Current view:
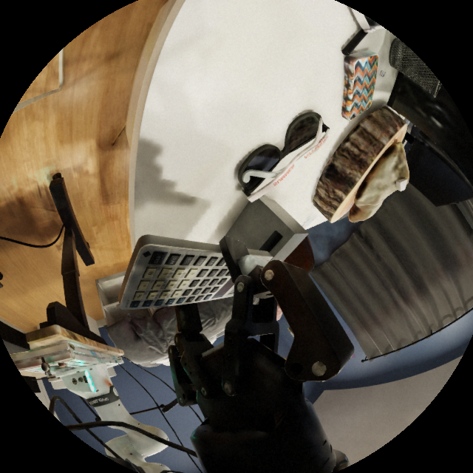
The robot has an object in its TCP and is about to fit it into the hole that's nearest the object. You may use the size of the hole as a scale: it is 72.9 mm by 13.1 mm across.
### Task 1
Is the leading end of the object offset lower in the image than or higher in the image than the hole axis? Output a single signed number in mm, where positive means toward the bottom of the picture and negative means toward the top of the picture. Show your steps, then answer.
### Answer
Leading end at [249, 275], hole at [261, 253]
Gap along the axis ≈ 36.2 mm
Pushed straight in, it lands at [265, 269]
Its miss has a component of 16.4 px toward the bottom of the picture
Scale that way ≈ 0.77 px/mm
Offset = 16.4 / 0.77 = 21.3 mm
=> +21.3
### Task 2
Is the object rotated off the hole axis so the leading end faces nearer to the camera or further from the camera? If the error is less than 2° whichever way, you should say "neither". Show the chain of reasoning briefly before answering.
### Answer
If it were straight, the object would be seen about 37° from end-on
It's seen about 34° from end-on
Its tail end leans 37 - 34 = 3° nearer to the camera, so its leading end points further from the camera
=> Further
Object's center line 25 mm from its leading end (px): [235, 276]
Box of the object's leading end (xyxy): [231, 251, 271, 296]
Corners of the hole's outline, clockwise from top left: [275, 229], [282, 236], [249, 274], [243, 267]
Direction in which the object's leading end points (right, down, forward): [0.62, 0.13, 0.77]
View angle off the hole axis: 32°
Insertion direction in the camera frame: [0.63, -0.03, 0.78]
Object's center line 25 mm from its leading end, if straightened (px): [235, 279]
